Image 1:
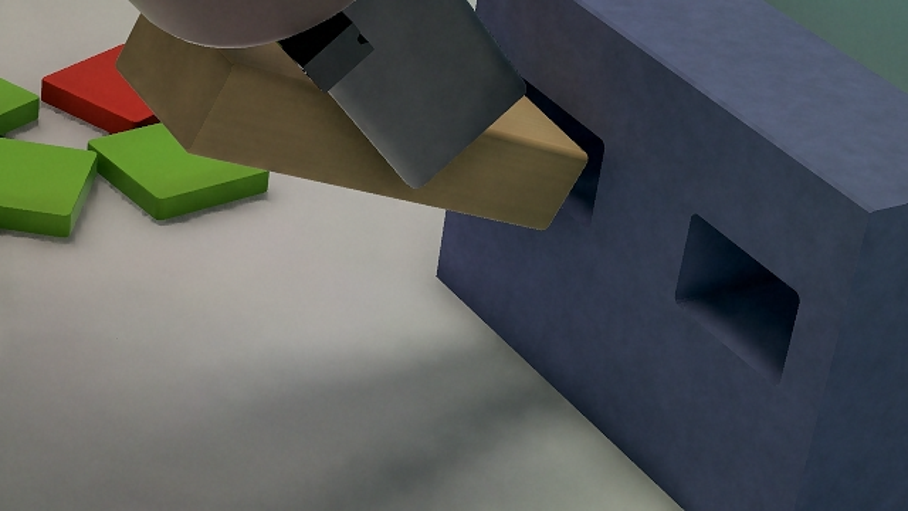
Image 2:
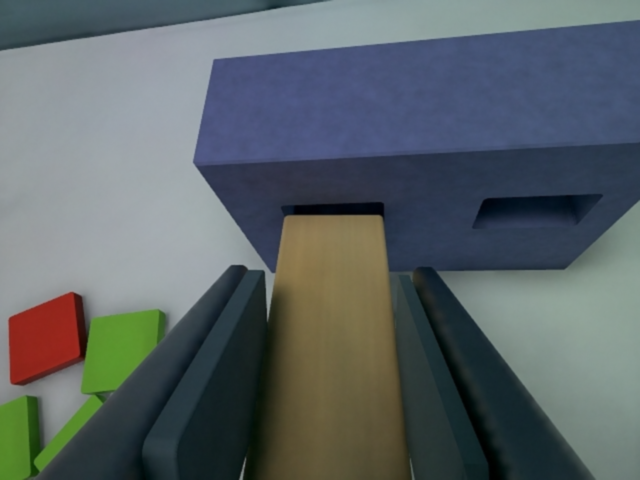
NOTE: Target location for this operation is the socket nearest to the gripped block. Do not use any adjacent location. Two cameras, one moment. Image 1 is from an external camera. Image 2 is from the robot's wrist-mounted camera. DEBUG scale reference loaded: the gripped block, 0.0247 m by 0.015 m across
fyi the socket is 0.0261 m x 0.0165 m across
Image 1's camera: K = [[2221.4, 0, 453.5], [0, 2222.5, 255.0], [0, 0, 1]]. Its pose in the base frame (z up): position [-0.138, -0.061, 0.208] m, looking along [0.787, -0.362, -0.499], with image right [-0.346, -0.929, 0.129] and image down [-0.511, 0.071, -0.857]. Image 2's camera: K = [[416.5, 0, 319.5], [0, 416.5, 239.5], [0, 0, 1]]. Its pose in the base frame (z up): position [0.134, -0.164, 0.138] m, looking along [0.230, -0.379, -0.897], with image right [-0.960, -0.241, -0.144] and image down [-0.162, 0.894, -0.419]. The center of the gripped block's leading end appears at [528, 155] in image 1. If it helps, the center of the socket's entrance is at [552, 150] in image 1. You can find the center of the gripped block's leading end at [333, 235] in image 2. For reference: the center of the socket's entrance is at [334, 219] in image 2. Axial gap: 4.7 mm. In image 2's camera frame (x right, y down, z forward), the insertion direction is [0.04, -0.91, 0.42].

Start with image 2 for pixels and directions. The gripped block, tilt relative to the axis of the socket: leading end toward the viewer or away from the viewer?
away
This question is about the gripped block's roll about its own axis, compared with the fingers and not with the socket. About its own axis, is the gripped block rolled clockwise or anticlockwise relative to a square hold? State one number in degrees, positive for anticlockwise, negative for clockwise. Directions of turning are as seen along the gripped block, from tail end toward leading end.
0
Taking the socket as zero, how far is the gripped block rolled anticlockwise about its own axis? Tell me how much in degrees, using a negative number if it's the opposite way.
-5
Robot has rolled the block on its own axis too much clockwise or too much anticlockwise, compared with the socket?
clockwise
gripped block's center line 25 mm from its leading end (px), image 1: [421, 128]
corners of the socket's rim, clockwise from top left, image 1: [516, 72], [605, 142], [589, 231], [502, 158]
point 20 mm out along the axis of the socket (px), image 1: [451, 169]
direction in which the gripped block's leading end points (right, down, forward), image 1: [0.70, 0.14, 0.70]
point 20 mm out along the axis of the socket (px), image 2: [332, 291]
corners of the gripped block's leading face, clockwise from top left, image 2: [284, 213], [383, 212], [379, 255], [289, 255]
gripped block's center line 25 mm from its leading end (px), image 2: [331, 312]
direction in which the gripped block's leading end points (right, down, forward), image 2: [0.04, -0.68, 0.73]
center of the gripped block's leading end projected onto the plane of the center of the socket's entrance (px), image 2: [334, 219]
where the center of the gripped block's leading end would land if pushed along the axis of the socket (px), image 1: [551, 151]
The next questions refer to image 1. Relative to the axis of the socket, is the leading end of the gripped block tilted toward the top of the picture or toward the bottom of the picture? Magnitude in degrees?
17° down
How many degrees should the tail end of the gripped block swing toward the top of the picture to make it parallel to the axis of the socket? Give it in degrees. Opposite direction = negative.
-17
